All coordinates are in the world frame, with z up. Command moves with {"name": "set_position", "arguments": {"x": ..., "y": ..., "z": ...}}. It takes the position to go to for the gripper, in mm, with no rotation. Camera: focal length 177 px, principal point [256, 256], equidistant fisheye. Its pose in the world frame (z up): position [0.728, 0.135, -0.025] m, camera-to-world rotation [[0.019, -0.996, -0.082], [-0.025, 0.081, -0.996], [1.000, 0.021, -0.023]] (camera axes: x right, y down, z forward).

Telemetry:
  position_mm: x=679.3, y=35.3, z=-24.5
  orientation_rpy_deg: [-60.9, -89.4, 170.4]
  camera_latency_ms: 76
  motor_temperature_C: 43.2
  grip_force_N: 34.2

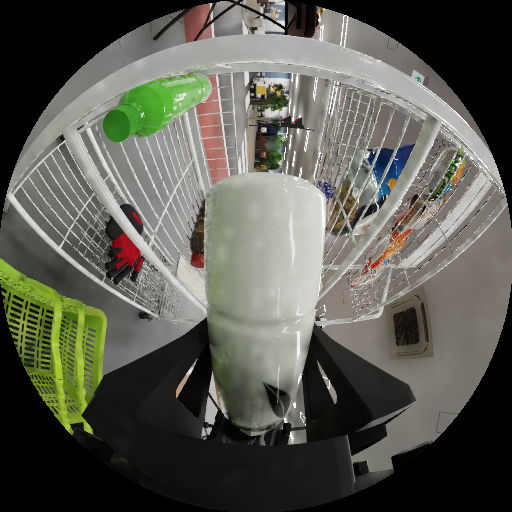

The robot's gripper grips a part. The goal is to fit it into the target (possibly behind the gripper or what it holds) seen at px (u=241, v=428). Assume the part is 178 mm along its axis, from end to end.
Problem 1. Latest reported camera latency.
76 ms
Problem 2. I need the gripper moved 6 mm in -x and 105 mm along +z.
{"name": "set_position", "arguments": {"x": 673.3, "y": 35.3, "z": 80.5}}
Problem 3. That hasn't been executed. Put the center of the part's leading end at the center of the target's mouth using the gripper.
{"name": "set_position", "arguments": {"x": 672.6, "y": 36.7, "z": -35.0}}
